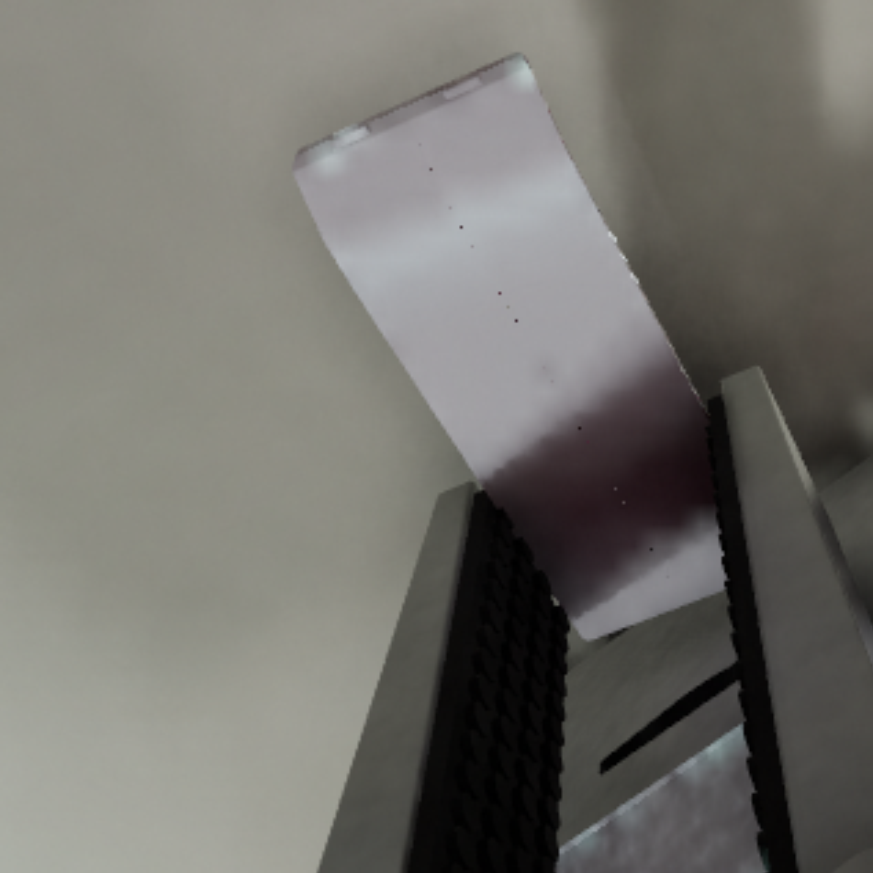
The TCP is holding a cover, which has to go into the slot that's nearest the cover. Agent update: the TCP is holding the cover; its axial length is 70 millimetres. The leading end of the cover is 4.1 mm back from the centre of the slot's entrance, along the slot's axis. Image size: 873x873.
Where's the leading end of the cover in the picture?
(684, 598)
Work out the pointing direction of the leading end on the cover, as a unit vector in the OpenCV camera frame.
[0.41, 0.79, 0.46]
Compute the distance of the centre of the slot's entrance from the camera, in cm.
17.3 cm
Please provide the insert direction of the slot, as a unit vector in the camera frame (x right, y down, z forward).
[0.64, 0.76, 0.15]
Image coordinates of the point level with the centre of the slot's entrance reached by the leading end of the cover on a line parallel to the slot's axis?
(706, 623)
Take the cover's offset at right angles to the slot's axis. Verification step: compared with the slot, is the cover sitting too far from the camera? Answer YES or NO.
YES
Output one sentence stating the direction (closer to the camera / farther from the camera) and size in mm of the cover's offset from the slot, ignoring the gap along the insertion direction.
The cover is 12.0 mm farther from the camera.
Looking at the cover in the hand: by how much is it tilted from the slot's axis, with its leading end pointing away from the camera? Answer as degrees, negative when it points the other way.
+20.8
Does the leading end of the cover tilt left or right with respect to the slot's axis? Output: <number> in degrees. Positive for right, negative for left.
-8.2
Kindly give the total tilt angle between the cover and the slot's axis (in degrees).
22.3
